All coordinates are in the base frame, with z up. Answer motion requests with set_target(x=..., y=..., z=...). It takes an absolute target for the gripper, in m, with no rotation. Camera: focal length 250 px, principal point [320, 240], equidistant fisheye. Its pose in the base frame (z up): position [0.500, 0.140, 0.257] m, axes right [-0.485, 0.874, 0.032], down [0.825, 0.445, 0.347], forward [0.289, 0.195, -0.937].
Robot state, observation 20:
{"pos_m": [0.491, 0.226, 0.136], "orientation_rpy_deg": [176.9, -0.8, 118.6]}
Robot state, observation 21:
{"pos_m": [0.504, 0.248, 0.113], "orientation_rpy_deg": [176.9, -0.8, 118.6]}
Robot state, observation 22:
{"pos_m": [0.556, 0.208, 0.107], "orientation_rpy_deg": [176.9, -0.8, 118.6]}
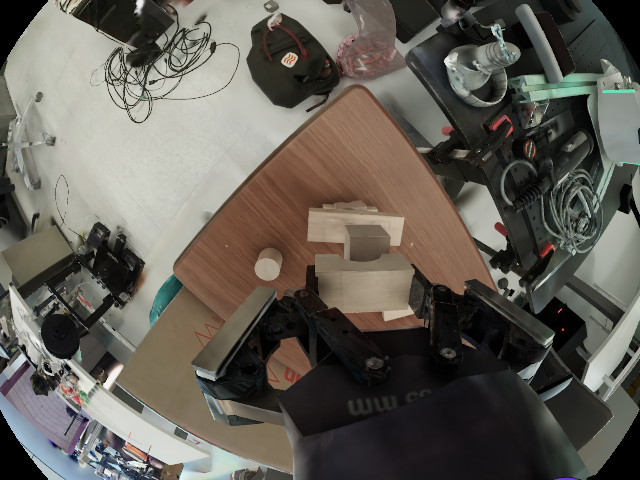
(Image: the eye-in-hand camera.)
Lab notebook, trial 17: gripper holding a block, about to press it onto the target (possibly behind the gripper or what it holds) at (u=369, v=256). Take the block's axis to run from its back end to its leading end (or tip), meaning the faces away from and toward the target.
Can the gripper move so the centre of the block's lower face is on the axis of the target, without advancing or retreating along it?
set_target(x=0.542, y=0.210, z=0.107)
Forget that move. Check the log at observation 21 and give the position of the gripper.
[0.504, 0.248, 0.113]
